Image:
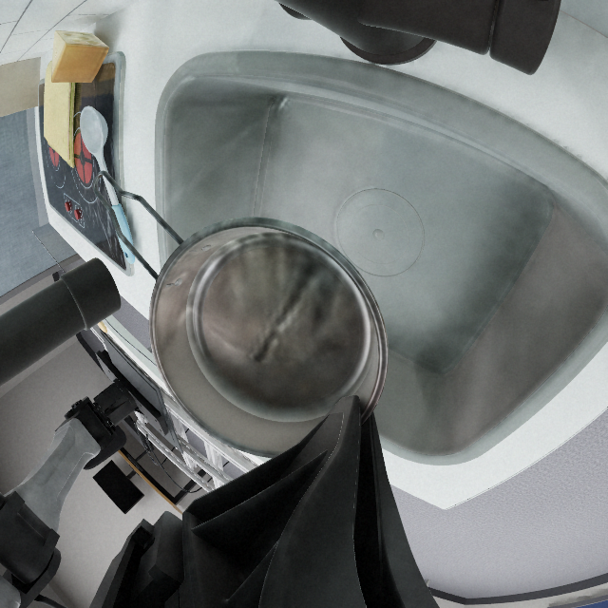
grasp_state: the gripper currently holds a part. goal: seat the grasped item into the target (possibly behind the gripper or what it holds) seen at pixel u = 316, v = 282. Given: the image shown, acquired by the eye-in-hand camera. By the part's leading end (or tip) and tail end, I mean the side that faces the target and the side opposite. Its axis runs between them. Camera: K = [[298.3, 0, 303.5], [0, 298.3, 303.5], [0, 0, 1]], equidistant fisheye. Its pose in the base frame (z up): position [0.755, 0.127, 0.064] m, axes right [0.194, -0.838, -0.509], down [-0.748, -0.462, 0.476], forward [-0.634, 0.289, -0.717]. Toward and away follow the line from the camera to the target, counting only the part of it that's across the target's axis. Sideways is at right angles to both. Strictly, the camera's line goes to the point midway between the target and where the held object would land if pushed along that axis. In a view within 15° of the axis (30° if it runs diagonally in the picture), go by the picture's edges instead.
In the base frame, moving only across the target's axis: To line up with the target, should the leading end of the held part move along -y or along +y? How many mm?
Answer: 5.7 mm -y

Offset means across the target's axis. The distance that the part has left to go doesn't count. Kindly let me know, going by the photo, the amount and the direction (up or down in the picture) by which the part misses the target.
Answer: Down, 4.0 mm

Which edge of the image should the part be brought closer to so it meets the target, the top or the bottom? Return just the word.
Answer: top

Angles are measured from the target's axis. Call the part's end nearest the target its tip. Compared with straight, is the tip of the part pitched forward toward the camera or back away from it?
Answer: The tip is pitched back away from the camera.

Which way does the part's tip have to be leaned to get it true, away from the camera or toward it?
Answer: Toward

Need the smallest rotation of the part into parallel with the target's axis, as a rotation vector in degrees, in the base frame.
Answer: [-10, -23, 0]

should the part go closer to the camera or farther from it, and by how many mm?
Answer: closer to the camera, 21.7 mm

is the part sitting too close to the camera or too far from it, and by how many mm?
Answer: too far from the camera, 21.7 mm

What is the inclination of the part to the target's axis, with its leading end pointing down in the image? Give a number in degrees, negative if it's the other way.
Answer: 0.5

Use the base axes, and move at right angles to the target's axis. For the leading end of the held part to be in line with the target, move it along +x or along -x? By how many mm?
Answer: 21.4 mm +x

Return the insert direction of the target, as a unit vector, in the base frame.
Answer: [0.00, 0.00, -1.00]

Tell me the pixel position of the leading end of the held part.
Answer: (275, 331)

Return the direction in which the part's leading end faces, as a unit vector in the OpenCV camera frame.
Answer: [0.24, -0.22, 0.95]

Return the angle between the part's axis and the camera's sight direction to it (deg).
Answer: 26.5

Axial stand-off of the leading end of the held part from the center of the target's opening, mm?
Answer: 18.6 mm

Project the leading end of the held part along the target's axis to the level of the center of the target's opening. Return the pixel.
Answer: (296, 311)

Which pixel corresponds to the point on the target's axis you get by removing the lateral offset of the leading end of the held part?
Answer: (293, 301)
